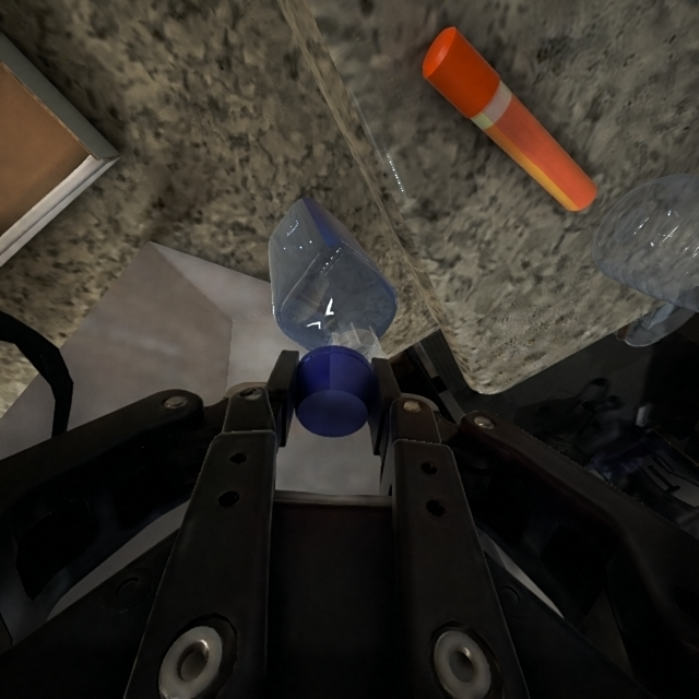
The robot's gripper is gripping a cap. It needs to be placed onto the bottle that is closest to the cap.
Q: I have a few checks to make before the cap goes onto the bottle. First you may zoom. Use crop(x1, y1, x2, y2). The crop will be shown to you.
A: crop(200, 270, 410, 480)
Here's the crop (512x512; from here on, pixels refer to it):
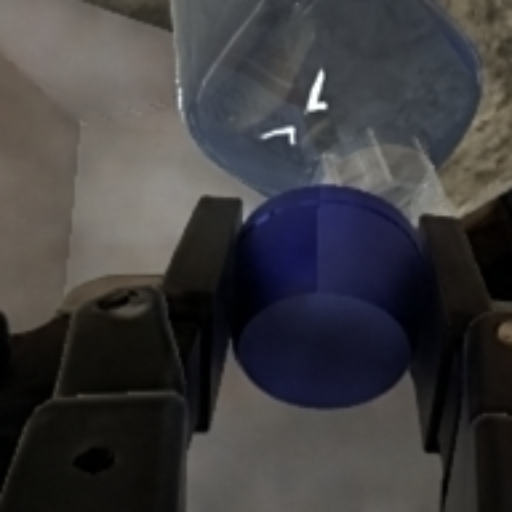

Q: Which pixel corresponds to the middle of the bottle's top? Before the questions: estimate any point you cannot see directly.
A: (392,235)

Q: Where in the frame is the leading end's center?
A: (328,257)

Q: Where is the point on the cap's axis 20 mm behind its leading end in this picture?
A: (324,347)

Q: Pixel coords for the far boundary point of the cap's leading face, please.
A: (350,320)

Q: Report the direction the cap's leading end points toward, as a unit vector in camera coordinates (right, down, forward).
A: [-0.01, -0.60, 0.80]

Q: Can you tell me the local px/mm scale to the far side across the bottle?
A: 3.9

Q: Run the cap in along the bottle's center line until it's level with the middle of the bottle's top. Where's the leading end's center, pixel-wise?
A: (319,223)

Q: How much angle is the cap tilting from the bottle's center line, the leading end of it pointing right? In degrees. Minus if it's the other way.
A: 11

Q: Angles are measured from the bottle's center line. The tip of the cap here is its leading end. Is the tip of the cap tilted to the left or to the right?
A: The tip is tilted to the right.

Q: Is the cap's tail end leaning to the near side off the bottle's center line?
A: yes

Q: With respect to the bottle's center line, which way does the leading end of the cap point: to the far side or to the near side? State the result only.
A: far side

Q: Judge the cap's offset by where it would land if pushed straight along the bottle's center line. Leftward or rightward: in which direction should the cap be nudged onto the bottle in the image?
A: Rightward

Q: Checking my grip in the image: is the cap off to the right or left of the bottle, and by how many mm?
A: Left, 12.0 mm

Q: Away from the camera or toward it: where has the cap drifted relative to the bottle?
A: Toward it

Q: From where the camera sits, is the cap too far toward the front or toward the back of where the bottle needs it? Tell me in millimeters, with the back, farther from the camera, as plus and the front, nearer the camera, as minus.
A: -8.6 mm
